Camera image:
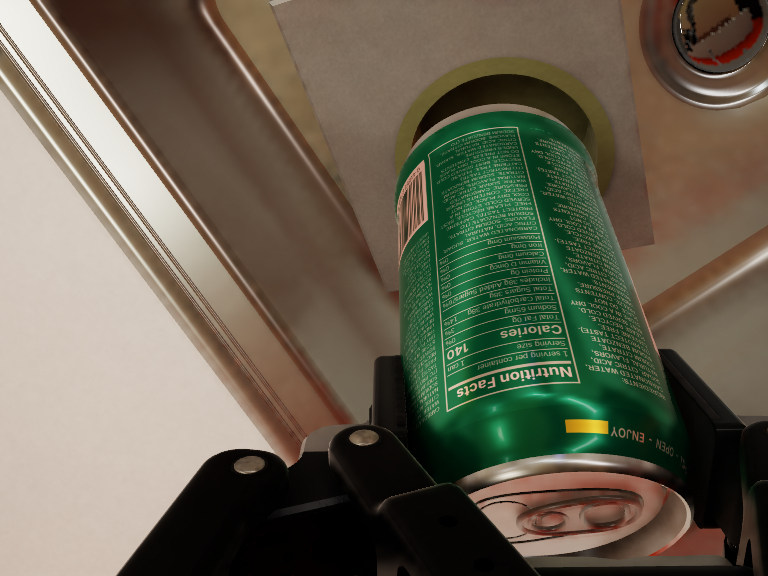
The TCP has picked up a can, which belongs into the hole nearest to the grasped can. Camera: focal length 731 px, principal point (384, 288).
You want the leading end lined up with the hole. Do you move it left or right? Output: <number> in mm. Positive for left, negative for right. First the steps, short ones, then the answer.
Leading end at (491, 180), hole at (502, 163)
Gap along the axis ≈ 33.5 mm
Pushed straight in, it lands at (493, 127)
Its miss has a component of 9.7 px left
Scale that way ≈ 3.16 px/mm
Offset = 9.7 / 3.16 = 3.1 mm
=> -3.1
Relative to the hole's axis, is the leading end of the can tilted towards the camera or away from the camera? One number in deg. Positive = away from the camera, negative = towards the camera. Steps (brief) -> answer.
Leading end at (491, 180)
50 mm back along its center line: (515, 318)
If it were straight, that would be at (486, 291)
The difference has a component of 30.3 px away from the camera
At about 3.37 px/mm, that's 30.3 / 3.37 = 9.0 mm
Its rear end leans asin(9.0 / 50) = 10° that way, so its leading end points towards the camera
=> -10
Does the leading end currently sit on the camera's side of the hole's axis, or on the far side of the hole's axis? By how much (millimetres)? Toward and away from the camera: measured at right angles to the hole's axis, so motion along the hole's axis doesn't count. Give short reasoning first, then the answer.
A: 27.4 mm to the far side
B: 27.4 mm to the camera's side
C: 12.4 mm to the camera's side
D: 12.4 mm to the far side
Leading end at (491, 180), hole at (502, 163)
Gap along the axis ≈ 33.5 mm
Pushed straight in, it lands at (493, 127)
Its miss has a component of 35.3 px towards the camera
Scale that way ≈ 2.84 px/mm
Offset = 35.3 / 2.84 = 12.4 mm
=> C
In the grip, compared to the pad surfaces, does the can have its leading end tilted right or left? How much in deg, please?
0°
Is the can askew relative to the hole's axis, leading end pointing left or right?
Left
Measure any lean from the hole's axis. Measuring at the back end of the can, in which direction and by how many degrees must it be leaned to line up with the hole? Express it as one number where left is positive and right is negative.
+8°
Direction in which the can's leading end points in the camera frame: [-0.01, -0.74, 0.67]
